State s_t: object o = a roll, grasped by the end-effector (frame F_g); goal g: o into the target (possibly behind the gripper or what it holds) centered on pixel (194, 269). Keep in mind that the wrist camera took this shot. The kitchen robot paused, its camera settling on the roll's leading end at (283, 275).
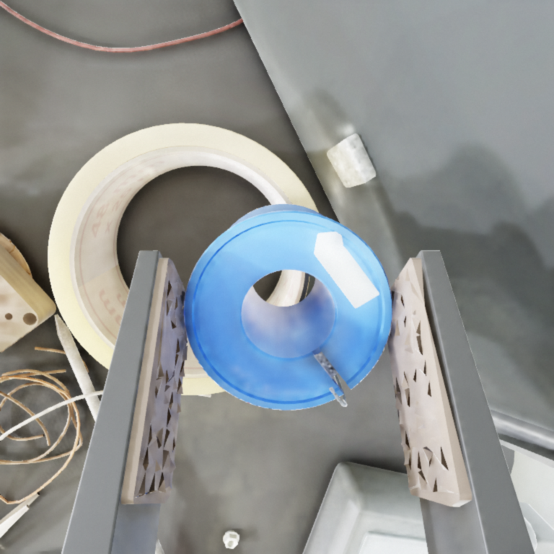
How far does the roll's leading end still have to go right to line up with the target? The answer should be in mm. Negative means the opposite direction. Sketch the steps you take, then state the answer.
Leading end at (283, 275), target at (194, 269)
Gap along the axis ≈ 5.4 mm
Pushed straight in, it lands at (281, 272)
Its miss has a component of 86.5 px right
Scale that way ≈ 2.8 px/mm
Offset = 86.5 / 2.8 = 30.9 mm
Answer: -30.9
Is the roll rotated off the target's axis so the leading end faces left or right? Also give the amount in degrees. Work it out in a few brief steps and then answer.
Leading end at (283, 275)
30 mm back along its center line: (286, 299)
If it were straight, that would be at (298, 297)
The difference has a component of 12.1 px left
At about 3.61 px/mm, that's 12.1 / 3.61 = 3.4 mm
Its tail end leans asin(3.4 / 30) = 7° that way, so its leading end points right
Answer: Right, 7°
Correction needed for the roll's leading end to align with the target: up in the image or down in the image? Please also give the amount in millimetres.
Up, 2.1 mm
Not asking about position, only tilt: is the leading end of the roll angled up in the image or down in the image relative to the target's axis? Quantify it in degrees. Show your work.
Leading end at (283, 275)
30 mm back along its center line: (286, 299)
If it were straight, that would be at (298, 297)
The difference has a component of 2.4 px down in the image
At about 3.54 px/mm, that's 2.4 / 3.54 = 0.7 mm
Its tail end leans asin(0.7 / 30) = 1° that way, so its leading end points up in the image
Answer: Up, 1°
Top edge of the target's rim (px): (189, 150)
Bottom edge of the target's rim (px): (199, 373)
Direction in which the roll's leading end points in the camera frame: [-0.01, -0.22, 0.97]
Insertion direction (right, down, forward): [-0.12, -0.20, 0.97]
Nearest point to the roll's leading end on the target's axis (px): (193, 271)
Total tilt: 7°
